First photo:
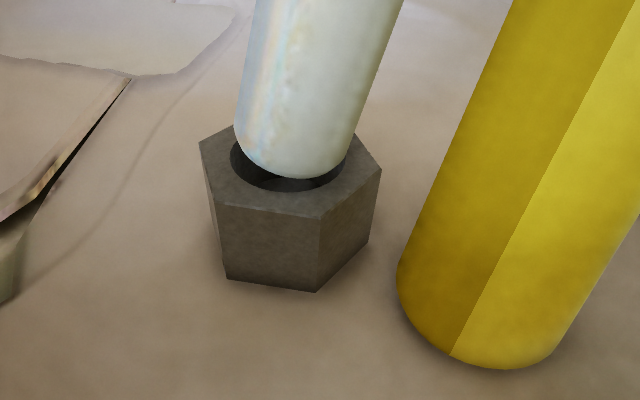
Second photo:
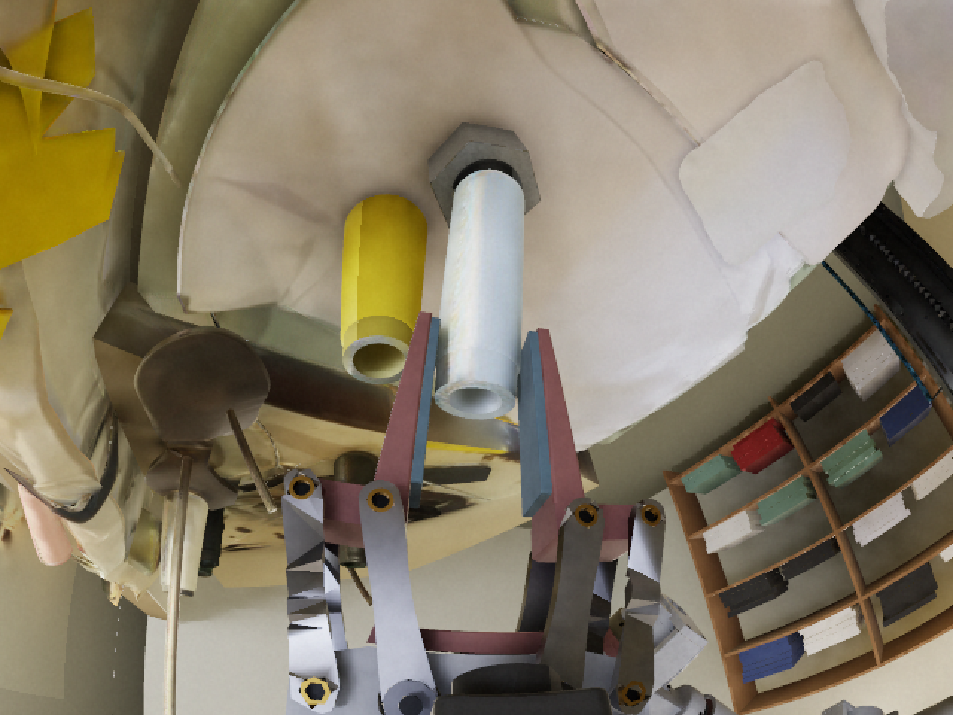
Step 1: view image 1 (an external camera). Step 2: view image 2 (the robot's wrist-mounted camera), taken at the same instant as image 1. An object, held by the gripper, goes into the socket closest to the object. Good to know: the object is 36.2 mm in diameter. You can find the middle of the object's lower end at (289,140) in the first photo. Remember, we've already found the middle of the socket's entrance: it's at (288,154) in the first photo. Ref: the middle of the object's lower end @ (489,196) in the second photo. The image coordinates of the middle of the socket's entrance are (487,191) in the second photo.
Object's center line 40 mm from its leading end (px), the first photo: (323,20)
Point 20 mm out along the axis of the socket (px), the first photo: (288,99)
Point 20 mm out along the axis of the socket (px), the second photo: (493,208)
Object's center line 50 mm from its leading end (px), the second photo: (484,259)
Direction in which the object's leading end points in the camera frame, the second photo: [0.06, -0.82, 0.56]
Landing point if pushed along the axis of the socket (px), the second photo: (487,192)
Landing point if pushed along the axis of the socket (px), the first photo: (289,153)
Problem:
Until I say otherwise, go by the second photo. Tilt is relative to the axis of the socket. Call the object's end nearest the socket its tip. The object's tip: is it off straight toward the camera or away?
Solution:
Toward, by 4°.
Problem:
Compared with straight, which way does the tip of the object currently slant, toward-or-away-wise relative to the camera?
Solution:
Toward the camera
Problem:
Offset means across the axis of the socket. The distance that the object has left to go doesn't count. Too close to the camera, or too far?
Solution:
Too far.
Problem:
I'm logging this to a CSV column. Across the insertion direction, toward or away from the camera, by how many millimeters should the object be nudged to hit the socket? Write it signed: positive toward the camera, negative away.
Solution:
1
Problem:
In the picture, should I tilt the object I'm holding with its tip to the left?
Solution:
Yes
